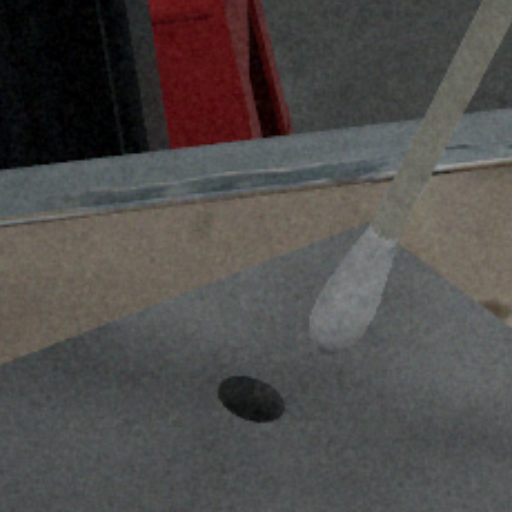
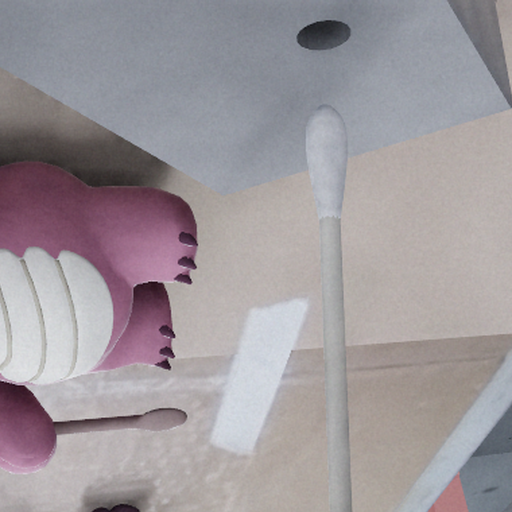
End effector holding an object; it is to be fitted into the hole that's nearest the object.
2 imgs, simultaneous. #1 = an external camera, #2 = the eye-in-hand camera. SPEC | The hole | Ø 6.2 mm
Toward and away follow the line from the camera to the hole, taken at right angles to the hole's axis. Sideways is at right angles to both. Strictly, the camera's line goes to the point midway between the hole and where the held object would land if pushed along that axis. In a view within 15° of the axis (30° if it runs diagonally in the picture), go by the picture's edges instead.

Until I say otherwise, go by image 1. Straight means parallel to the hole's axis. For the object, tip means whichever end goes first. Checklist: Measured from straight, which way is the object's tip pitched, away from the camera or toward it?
The tip is pitched 4.6° away from the camera.

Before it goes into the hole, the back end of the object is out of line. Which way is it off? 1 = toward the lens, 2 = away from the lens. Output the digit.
1

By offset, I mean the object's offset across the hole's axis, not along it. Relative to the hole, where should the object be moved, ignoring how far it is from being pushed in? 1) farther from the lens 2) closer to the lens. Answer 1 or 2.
2

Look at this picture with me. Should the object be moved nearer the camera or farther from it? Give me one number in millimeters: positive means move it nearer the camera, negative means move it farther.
+2 mm

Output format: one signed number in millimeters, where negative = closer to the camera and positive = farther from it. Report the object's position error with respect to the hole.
2

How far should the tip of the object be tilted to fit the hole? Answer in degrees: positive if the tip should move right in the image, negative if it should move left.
+3.1°

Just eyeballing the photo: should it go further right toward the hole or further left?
It should go further left.
